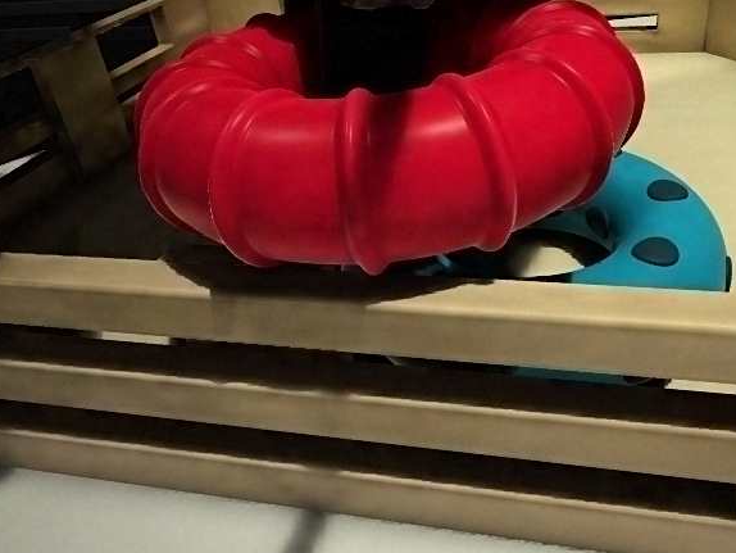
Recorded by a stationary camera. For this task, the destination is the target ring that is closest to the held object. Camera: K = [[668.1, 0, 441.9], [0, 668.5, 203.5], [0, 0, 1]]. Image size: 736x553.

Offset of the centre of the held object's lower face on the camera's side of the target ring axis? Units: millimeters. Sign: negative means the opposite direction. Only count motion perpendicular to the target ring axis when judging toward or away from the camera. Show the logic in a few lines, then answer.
Leading end at [399, 164], target ring at [525, 199]
Gap along the axis ≈ 22.3 mm
Pushed straight on, it lands at [411, 252]
Its miss has a component of 44.3 px nearer to the camera
Scale that way ≈ 2.21 px/mm
Offset = 44.3 / 2.21 = 20.0 mm
Final answer: 20.0
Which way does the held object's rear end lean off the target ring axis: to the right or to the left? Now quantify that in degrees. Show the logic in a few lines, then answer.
Leading end at [399, 164]
20 mm back along its center line: [385, 72]
If it were straight, that would be at [386, 72]
The difference has a component of 1.6 px to the left
At about 5.11 px/mm, that's 1.6 / 5.11 = 0.3 mm
Its rear end leans asin(0.3 / 20) = 1° that way, so its leading end points to the right
Final answer: 1° left
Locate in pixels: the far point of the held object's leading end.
[407, 95]
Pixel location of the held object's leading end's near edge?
[385, 281]
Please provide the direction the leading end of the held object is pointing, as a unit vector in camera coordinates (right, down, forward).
[0.10, 0.86, 0.49]
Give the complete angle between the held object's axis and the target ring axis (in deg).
1
